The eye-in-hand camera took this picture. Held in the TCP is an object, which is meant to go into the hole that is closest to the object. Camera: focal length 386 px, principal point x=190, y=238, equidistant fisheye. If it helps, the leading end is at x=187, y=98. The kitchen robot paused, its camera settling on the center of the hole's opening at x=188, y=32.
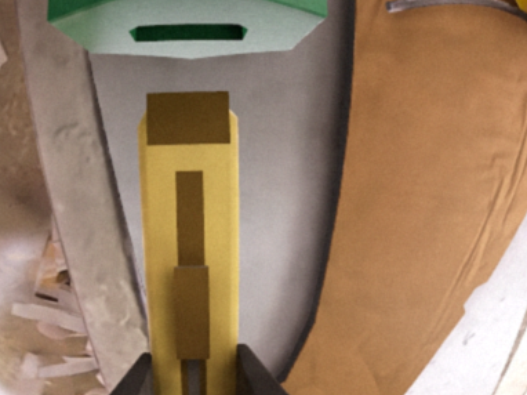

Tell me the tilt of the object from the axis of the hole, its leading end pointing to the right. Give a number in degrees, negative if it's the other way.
-0.6
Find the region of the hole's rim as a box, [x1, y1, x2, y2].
[128, 23, 247, 42]
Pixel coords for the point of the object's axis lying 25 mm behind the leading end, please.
x=189, y=185
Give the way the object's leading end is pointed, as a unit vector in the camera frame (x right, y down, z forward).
[-0.02, -1.00, -0.08]
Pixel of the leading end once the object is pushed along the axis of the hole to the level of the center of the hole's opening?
x=187, y=31
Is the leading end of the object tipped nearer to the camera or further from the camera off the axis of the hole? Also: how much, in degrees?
10.5° further
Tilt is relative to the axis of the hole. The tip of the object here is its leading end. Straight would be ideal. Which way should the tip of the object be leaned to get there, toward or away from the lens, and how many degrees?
Toward the lens, 10.5°
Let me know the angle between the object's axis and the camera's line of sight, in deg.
73.7
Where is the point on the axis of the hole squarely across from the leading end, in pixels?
x=189, y=98
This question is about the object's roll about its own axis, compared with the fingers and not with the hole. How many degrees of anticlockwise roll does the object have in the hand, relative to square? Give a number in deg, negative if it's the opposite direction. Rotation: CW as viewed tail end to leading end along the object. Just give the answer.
-0.3
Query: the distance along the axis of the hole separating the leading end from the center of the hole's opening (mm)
19.9
